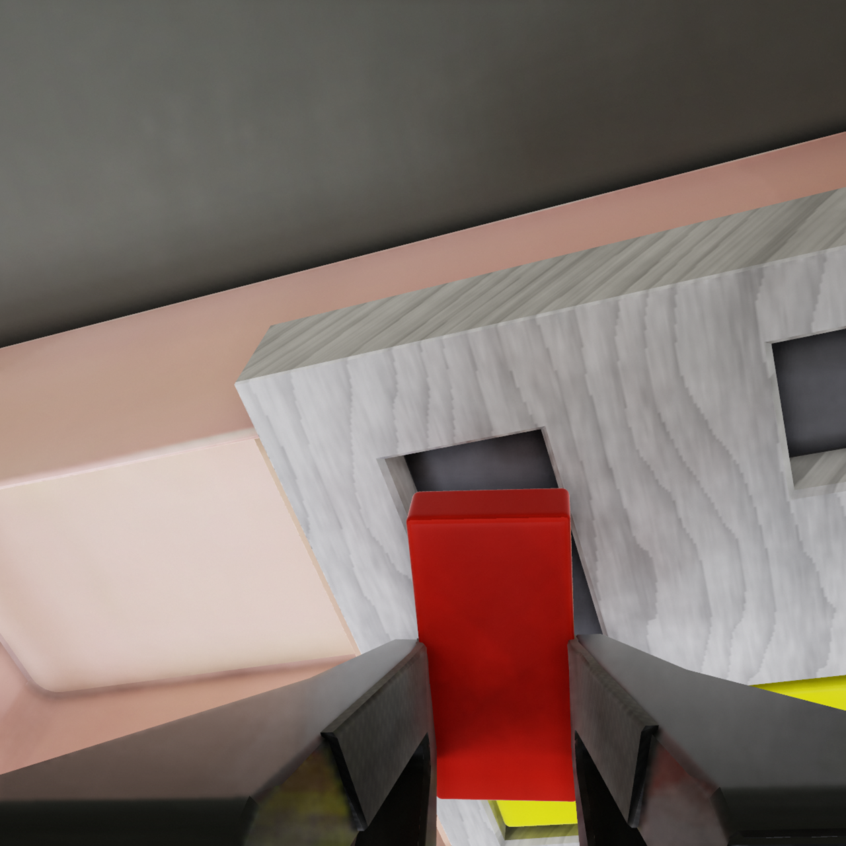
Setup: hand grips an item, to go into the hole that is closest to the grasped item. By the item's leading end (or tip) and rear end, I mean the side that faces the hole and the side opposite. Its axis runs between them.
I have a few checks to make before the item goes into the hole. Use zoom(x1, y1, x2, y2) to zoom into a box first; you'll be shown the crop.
zoom(230, 290, 720, 780)
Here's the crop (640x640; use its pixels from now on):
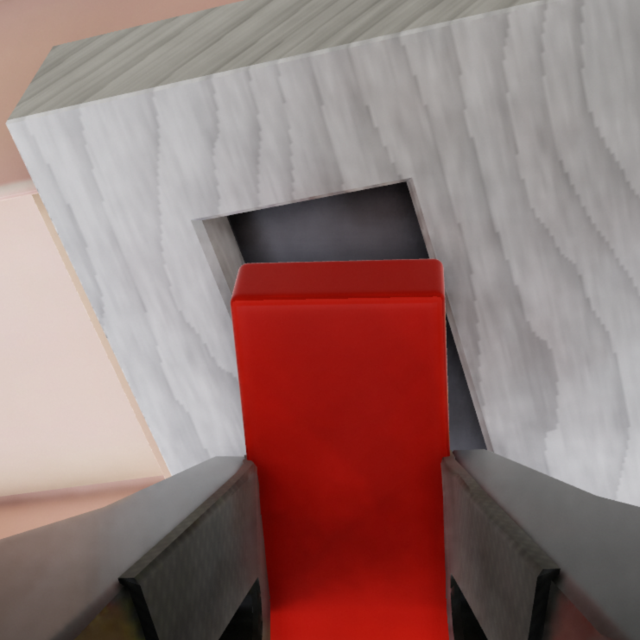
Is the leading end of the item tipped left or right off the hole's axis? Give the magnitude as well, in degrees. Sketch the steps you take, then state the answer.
Leading end at (352, 449)
10 mm back along its center line: (348, 514)
If it were straight, that would be at (344, 525)
The difference has a component of 2.6 px right
At about 10.81 px/mm, that's 2.6 / 10.81 = 0.2 mm
Its rear end leans asin(0.2 / 10) = 1° that way, so its leading end points left
=> 1° left
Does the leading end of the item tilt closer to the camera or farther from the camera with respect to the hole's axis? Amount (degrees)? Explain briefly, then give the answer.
Leading end at (352, 449)
10 mm back along its center line: (348, 514)
If it were straight, that would be at (344, 525)
The difference has a component of 11.0 px closer to the camera
At about 7.5 px/mm, that's 11.0 / 7.5 = 1.5 mm
Its rear end leans asin(1.5 / 10) = 9° that way, so its leading end points farther from the camera
=> 9° farther
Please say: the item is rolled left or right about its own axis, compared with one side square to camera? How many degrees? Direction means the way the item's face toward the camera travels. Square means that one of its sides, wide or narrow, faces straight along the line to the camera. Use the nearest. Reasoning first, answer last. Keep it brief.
Across its leading end, its midline runs from (258, 449) to (449, 448)
Square to the camera, that would run from (257, 440) to (448, 458)
So it's rolled about 7° left
=> 7° left
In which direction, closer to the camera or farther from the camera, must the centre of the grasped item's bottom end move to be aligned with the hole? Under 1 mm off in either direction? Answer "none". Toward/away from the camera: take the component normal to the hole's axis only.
none
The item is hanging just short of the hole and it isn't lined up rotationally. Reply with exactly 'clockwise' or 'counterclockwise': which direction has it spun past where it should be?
clockwise
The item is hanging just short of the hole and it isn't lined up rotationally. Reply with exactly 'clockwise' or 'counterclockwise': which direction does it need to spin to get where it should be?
counterclockwise
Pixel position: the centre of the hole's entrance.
(361, 378)
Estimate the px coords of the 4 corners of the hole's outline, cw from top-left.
(195, 222), (408, 181), (509, 516), (323, 537)
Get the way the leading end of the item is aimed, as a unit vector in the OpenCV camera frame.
[0.11, -0.40, 0.91]
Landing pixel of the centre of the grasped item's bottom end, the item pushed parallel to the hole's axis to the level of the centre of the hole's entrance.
(360, 376)
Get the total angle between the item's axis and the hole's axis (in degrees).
9
